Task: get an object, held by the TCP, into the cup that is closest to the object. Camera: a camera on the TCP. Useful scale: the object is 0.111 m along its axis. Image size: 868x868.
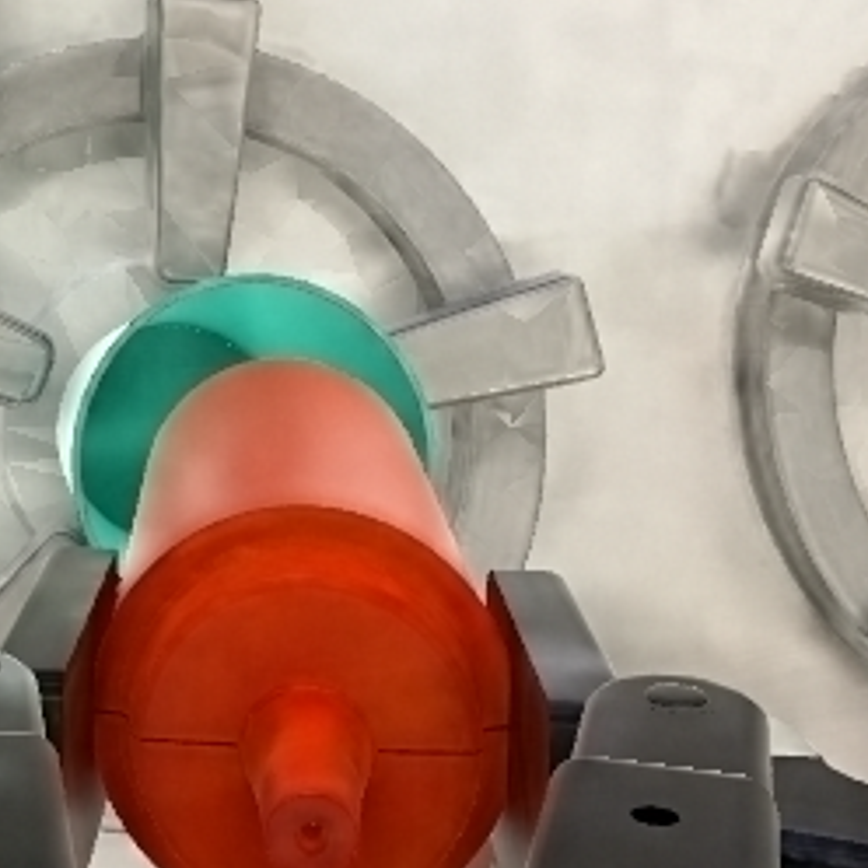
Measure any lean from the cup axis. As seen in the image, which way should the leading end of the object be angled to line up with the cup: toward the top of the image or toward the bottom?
bottom

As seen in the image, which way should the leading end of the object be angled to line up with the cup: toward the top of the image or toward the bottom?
bottom

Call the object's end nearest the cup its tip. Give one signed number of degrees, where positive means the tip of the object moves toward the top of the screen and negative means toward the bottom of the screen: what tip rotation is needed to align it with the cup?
-7

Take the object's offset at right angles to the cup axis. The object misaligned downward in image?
Yes

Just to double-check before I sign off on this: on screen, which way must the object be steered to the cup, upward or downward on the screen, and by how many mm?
Upward, 4 mm

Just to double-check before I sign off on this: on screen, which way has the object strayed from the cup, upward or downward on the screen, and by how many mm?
Downward, 4 mm

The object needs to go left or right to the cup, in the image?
Left

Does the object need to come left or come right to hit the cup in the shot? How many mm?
Left, 1 mm

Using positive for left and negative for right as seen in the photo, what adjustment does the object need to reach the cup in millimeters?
+1 mm

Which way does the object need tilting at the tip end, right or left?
Left

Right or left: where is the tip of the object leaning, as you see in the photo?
right
